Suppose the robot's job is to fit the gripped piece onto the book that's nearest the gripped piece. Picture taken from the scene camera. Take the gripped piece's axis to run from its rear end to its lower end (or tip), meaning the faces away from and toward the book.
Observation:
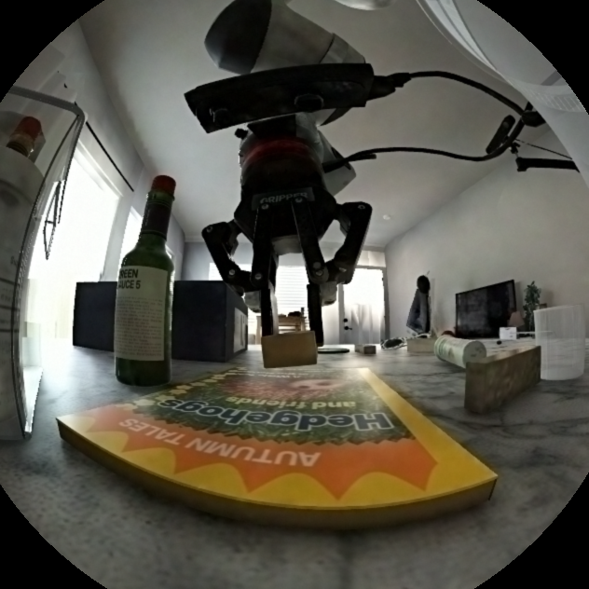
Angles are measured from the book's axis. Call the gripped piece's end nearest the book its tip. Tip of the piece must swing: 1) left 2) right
1
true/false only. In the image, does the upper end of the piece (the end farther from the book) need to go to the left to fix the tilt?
false
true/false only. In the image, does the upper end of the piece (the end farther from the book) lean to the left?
true
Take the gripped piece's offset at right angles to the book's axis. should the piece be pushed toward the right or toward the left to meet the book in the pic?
toward the left
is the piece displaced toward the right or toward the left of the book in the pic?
toward the right
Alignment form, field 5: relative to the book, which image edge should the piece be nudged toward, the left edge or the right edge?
Left edge
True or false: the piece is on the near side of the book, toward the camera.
False
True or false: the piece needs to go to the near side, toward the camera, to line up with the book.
True
